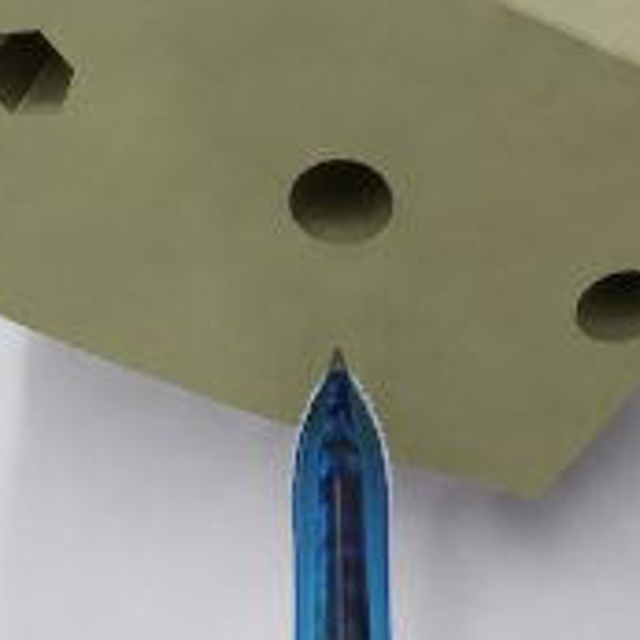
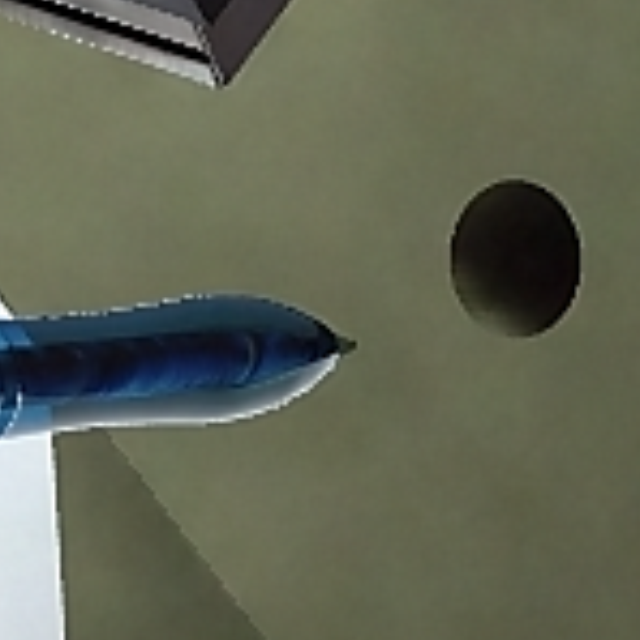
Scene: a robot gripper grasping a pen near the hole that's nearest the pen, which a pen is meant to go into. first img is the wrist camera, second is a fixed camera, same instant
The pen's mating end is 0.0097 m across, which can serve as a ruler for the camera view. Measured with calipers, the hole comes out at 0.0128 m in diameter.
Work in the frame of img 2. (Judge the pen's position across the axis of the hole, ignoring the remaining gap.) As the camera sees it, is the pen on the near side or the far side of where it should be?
the far side
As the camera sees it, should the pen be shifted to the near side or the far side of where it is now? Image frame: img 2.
the near side
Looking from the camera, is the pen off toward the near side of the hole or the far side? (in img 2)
Far side
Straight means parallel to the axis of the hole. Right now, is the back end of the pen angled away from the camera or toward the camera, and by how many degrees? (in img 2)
Toward the camera, 3 degrees
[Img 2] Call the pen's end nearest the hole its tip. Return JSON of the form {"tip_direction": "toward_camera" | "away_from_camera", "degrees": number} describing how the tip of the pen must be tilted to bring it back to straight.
{"tip_direction": "toward_camera", "degrees": 3}
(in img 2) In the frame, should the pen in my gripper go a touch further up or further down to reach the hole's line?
up
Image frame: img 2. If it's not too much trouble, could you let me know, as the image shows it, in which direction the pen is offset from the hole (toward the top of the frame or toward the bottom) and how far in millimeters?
Toward the bottom of the frame, 6.4 mm
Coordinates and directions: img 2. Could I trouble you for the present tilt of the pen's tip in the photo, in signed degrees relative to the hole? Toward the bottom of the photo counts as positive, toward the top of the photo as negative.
-2°
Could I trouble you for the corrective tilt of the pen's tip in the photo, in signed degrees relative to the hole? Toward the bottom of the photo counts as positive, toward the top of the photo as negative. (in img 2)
+2°
